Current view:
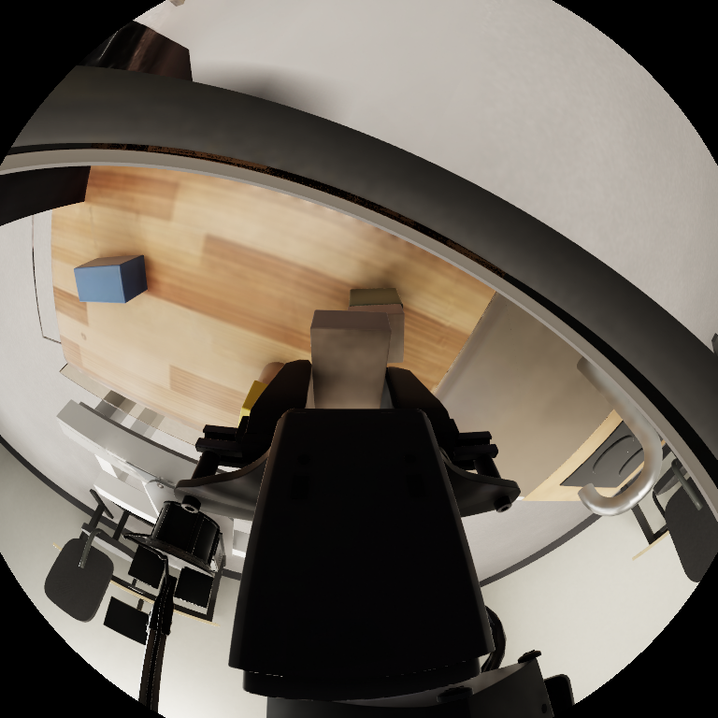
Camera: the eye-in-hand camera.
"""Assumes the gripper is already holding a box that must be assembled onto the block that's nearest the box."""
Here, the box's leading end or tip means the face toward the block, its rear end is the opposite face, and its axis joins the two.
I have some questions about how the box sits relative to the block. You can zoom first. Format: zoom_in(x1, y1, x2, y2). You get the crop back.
zoom_in(250, 260, 430, 440)
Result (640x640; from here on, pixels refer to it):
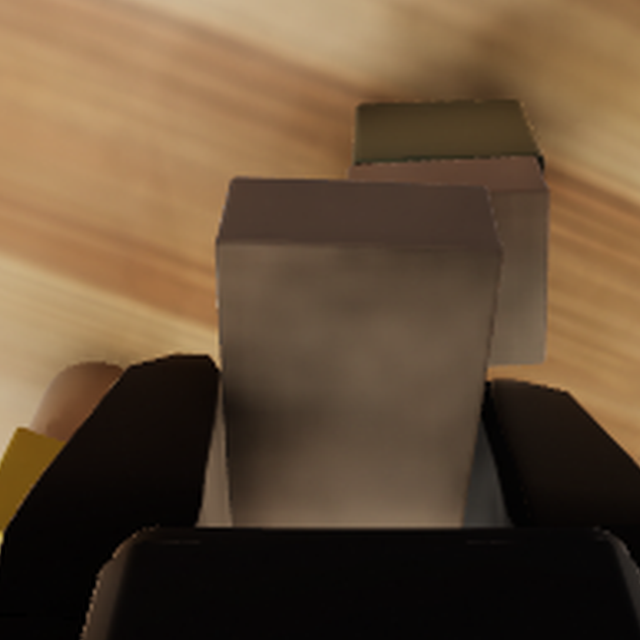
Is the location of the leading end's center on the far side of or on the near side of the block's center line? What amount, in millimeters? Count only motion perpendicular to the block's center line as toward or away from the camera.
0.4 mm to the far side
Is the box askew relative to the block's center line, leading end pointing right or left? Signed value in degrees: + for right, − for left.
-1
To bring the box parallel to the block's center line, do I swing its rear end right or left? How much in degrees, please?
1° left
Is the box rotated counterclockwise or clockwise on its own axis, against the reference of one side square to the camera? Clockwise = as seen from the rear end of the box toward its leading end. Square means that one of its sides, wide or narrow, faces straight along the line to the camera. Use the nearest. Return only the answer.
clockwise
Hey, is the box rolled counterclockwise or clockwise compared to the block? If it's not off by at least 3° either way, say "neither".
clockwise
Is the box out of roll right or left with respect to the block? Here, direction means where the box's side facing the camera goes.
right
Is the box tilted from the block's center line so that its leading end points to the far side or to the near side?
near side
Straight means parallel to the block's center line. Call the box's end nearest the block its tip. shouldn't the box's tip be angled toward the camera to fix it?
no
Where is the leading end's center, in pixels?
[349, 390]
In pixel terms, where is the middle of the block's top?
[451, 287]
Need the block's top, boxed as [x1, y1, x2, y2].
[343, 188, 553, 377]
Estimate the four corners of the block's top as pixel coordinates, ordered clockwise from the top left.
[343, 198], [553, 188], [547, 367], [357, 377]
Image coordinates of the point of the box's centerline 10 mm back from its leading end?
[349, 443]
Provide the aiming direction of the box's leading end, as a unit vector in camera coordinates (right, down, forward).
[-0.03, -0.59, 0.80]
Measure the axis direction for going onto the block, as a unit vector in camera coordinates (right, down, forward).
[-0.01, -0.53, 0.85]
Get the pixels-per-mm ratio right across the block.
6.8
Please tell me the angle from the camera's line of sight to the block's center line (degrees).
29
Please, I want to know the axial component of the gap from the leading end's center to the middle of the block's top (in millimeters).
25.2
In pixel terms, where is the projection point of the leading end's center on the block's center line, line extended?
[464, 382]
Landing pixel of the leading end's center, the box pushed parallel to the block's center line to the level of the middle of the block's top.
[352, 294]
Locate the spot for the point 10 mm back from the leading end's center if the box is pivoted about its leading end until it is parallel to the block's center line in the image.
[347, 438]
